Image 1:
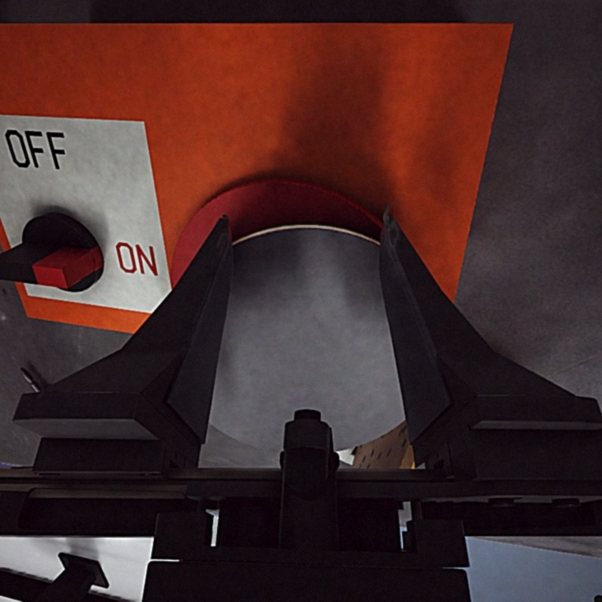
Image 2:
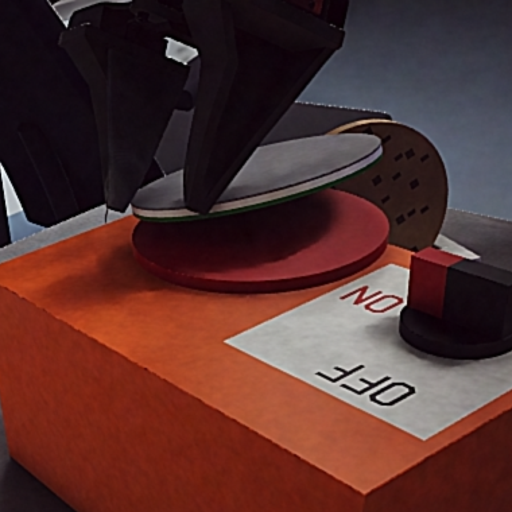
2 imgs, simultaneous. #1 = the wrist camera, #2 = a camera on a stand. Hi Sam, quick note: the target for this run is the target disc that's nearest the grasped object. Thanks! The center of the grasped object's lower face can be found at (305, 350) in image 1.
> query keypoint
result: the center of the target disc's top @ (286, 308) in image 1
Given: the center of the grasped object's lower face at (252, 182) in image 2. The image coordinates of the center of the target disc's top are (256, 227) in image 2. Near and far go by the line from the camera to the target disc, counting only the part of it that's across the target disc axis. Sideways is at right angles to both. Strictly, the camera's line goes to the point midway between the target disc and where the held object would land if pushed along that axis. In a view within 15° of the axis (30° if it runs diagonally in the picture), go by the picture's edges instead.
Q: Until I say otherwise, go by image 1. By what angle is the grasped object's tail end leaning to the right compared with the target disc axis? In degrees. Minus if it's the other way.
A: +12
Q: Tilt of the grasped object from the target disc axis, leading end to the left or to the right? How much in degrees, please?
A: Left, 12°
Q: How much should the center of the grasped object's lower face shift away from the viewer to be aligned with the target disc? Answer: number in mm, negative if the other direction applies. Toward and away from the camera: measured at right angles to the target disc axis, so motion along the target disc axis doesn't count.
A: -5.1
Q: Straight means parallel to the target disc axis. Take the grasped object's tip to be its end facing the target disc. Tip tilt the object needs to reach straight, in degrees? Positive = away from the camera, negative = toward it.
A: -6°
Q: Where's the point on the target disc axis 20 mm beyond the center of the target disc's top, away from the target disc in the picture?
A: (273, 333)
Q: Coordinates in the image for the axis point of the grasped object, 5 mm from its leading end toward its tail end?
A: (305, 357)
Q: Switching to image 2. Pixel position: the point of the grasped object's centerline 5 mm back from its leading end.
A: (250, 171)
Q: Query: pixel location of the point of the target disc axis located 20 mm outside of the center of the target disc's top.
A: (256, 184)
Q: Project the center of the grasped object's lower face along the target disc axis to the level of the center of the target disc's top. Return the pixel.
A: (252, 214)
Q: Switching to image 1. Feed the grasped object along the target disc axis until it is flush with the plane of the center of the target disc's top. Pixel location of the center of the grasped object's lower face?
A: (313, 330)
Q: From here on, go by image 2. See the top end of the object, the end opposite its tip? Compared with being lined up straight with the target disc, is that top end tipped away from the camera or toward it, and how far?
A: Away from the camera, 9 degrees.
